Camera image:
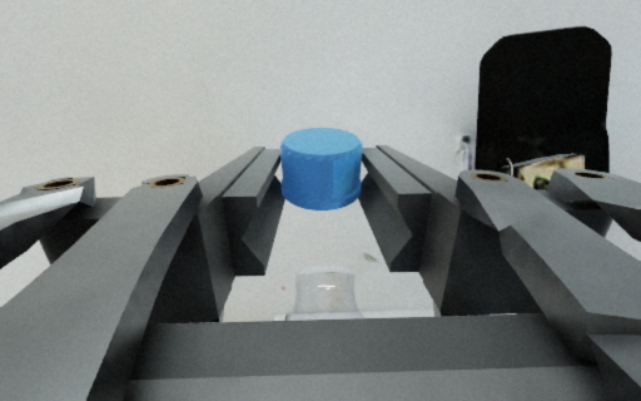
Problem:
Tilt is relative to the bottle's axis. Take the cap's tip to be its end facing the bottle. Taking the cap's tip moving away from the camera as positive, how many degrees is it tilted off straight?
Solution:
26.7°
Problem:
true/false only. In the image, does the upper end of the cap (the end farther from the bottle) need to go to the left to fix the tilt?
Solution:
true
